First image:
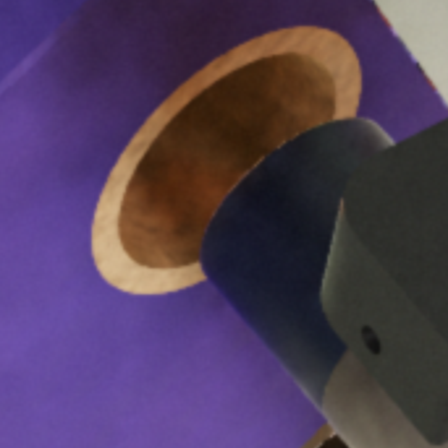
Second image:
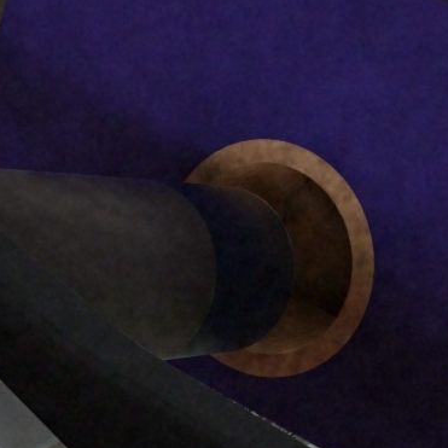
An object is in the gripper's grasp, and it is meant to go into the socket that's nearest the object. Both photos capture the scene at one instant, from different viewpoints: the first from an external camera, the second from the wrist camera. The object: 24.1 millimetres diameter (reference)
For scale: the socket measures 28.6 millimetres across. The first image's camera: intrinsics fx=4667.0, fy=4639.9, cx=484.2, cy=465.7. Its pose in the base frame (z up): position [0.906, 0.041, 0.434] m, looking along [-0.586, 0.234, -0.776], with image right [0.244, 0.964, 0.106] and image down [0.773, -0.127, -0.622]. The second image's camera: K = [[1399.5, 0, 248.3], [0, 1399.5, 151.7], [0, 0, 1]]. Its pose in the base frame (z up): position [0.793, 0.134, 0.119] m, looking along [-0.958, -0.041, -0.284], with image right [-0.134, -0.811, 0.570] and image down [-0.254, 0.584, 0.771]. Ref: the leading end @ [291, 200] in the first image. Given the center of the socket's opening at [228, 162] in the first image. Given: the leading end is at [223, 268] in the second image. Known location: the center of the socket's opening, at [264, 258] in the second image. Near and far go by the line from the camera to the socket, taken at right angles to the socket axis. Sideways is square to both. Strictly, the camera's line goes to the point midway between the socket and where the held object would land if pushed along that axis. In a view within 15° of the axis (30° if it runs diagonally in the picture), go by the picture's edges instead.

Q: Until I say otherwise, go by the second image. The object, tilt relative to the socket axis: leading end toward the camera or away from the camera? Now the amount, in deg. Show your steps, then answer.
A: If it were straight, the object would be seen about 30° from end-on
It's seen about 31° from end-on
Its rear end leans 31 - 30 = 1° away from the camera, so its leading end points toward the camera
Final answer: 1 degree toward

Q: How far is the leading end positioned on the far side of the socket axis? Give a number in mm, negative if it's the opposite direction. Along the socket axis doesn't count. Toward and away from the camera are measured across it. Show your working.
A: The second image: leading end at [223, 268], socket at [264, 258]
The first image: leading end at [291, 200], socket at [228, 162]
Let g be the gap along the axis, d the offset away from the second image's camera, and s the offset downward in the second image
s ≈ 0.3 mm
In the second image it looks 6.1 mm out along the axis: 0.47 g + 0.88 d = 6.1
In the first image it looks 7.4 mm out along the axis: 0.86 g + 0.43 d - 0.26 s = 7.4
Solving: g = 7.1 mm, d = 3.1 mm
Final answer: 3.1

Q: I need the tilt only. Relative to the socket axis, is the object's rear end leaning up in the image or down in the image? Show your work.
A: Leading end at [223, 268]
30 mm back along its center line: [103, 271]
If it were straight, that would be at [107, 291]
The difference has a component of 20.1 px up in the image
At about 7.92 px/mm, that's 20.1 / 7.92 = 2.5 mm
Its rear end leans asin(2.5 / 30) = 5° that way, so its leading end points down in the image
Final answer: up
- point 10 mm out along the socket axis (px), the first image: [287, 221]
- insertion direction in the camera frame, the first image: [-0.64, -0.64, 0.43]
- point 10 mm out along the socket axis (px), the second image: [231, 264]
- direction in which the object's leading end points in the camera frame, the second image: [0.49, 0.06, 0.87]
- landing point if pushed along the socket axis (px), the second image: [246, 263]
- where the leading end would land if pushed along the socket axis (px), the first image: [249, 158]
